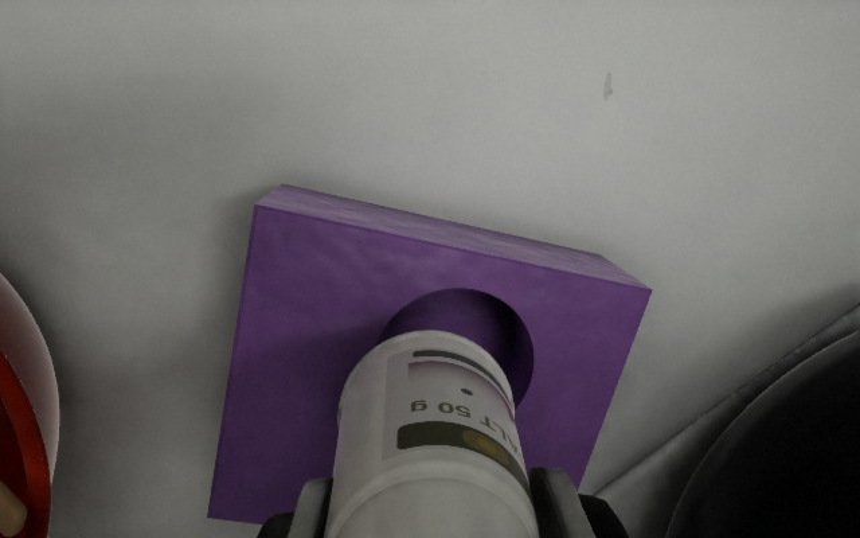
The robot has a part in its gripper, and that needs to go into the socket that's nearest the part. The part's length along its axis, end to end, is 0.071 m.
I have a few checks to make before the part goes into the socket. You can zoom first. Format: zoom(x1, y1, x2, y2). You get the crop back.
zoom(250, 168, 620, 538)
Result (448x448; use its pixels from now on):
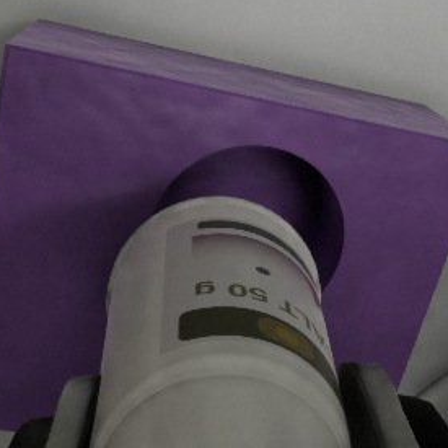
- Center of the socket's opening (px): (246, 242)
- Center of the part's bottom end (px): (214, 298)
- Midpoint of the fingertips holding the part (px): (227, 410)
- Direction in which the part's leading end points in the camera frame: [-0.02, -0.21, 0.98]
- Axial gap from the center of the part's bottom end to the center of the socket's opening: 15 mm
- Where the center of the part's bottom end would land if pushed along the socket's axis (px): (208, 263)
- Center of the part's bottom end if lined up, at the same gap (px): (255, 276)
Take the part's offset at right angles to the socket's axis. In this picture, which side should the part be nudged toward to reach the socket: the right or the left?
It should be nudged toward the right.
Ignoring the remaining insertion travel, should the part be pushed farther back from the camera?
No.
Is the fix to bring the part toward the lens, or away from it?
Toward the lens, 3 mm.
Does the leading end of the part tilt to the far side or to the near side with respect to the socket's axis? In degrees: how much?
Far side, 6°
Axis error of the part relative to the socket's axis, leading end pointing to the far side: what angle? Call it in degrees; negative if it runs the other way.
+6
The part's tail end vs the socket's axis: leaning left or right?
Left
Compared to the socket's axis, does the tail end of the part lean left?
Yes
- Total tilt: 6°
